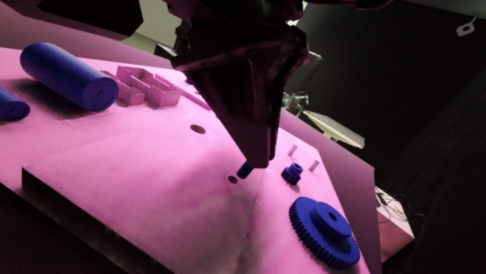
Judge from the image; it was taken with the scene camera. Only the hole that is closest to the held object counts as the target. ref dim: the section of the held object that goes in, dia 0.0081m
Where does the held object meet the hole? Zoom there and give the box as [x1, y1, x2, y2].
[180, 120, 280, 220]
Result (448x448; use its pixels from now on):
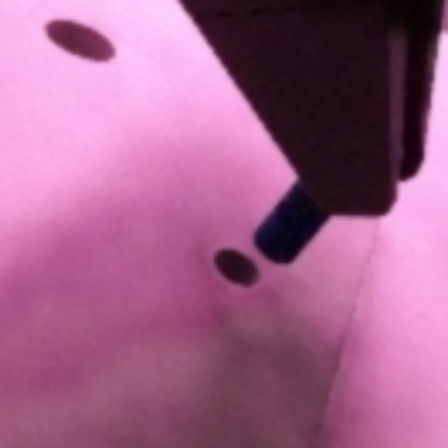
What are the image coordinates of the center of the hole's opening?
[237, 267]
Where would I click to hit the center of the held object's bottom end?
[273, 246]
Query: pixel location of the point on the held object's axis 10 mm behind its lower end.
[306, 207]
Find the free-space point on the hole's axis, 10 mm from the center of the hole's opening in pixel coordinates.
[262, 224]
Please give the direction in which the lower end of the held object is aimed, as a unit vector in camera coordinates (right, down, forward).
[-0.55, 0.73, 0.41]
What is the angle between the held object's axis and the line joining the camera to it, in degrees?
56
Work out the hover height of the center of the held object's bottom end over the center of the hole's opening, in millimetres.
9.3
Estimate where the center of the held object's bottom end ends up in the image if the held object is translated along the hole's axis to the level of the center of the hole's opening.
[249, 286]
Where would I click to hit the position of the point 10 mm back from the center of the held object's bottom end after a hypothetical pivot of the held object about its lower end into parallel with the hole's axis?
[300, 201]
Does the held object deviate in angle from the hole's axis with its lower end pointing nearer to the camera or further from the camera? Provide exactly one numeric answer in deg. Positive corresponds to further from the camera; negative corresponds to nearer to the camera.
2
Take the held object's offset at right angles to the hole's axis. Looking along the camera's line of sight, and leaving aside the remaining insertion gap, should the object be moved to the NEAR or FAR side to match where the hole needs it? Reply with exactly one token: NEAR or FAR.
FAR
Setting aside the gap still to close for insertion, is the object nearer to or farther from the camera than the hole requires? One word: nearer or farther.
nearer
